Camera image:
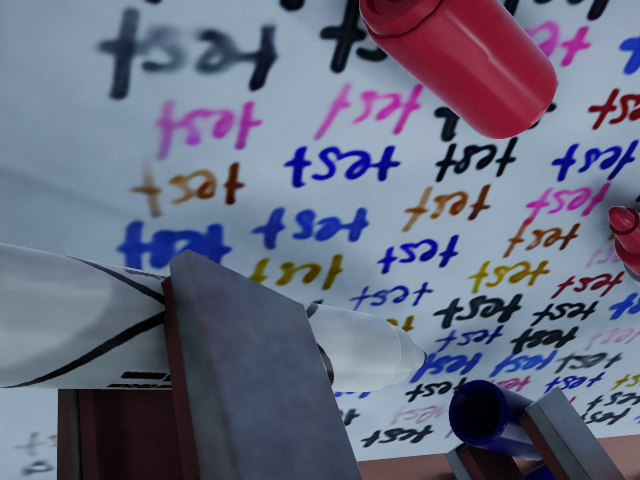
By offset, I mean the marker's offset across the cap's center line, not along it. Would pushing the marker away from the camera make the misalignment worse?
Yes
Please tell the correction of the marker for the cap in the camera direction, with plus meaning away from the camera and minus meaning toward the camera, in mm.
-4 mm
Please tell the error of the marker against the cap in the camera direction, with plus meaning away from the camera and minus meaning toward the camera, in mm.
+4 mm
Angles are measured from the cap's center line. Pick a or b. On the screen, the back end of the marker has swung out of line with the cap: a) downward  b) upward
a
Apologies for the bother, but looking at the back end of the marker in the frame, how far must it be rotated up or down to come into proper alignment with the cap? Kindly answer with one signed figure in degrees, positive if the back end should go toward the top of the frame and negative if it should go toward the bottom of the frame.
+7°
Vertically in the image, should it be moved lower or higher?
Lower
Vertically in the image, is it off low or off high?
High
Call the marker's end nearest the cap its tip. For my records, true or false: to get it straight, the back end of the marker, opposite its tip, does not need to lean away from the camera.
False
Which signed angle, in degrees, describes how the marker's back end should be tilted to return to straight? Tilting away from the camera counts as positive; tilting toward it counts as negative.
+10°
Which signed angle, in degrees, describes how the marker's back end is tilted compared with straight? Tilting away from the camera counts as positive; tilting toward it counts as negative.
-10°
